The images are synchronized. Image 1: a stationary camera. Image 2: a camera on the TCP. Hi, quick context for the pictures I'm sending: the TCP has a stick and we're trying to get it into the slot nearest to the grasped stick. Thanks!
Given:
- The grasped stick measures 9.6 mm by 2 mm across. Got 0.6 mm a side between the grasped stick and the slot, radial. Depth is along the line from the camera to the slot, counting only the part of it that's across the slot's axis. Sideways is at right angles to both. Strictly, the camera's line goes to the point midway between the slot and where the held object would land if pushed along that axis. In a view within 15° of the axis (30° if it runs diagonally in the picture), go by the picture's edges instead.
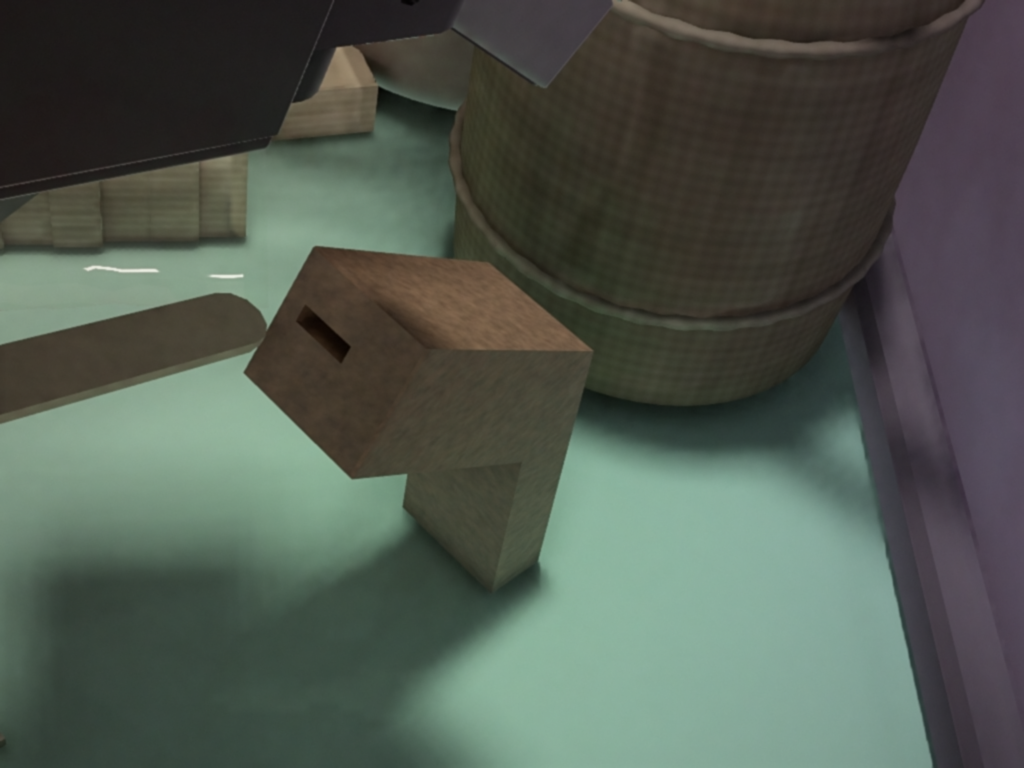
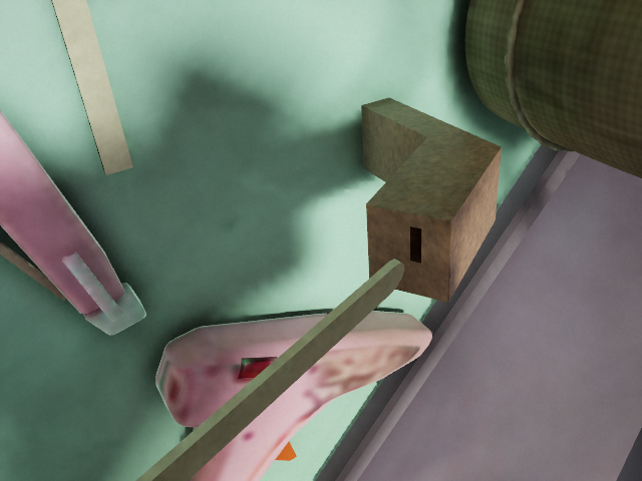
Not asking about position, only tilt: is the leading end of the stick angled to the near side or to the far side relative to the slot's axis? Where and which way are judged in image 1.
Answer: Near side
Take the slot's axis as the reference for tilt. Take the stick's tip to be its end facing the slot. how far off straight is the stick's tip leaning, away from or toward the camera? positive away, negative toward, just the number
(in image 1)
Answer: -5°
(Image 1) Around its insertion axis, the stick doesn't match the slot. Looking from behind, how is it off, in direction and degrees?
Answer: Clockwise by 11°
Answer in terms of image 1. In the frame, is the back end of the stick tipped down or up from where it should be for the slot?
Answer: down
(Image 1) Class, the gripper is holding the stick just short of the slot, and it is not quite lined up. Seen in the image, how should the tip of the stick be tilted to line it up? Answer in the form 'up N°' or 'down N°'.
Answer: down 12°
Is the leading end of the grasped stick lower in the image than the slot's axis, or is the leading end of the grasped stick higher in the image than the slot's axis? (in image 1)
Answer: Higher
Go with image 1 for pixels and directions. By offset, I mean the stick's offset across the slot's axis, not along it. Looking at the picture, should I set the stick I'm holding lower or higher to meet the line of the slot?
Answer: lower
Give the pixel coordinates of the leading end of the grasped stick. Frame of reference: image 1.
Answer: (257, 315)
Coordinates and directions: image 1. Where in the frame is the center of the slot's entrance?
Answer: (323, 333)
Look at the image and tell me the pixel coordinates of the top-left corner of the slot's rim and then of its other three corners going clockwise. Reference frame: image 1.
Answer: (305, 304), (351, 346), (341, 363), (295, 321)
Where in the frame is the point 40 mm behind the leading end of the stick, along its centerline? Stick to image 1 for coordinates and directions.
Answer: (20, 378)
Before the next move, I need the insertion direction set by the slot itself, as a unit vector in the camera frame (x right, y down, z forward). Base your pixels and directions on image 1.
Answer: [0.53, -0.01, 0.85]
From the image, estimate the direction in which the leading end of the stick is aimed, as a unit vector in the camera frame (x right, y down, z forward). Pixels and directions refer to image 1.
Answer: [0.59, -0.22, 0.77]
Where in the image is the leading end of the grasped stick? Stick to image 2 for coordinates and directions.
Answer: (401, 267)
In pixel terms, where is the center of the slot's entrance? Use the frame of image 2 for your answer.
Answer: (415, 245)
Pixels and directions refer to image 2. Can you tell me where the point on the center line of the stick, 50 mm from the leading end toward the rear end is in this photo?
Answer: (255, 397)
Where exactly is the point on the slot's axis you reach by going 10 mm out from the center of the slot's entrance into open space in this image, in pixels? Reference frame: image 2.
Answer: (401, 265)
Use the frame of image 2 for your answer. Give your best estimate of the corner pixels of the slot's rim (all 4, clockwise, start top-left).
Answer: (410, 226), (421, 228), (421, 263), (410, 260)
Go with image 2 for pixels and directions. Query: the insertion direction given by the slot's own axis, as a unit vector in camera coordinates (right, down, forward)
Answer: [0.47, -0.50, 0.73]
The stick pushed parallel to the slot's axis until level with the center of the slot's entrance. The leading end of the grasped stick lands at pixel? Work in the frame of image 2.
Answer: (421, 240)
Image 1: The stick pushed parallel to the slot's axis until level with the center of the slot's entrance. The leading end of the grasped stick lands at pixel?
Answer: (319, 318)
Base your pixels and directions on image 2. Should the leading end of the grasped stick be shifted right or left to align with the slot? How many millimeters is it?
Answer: 0 mm
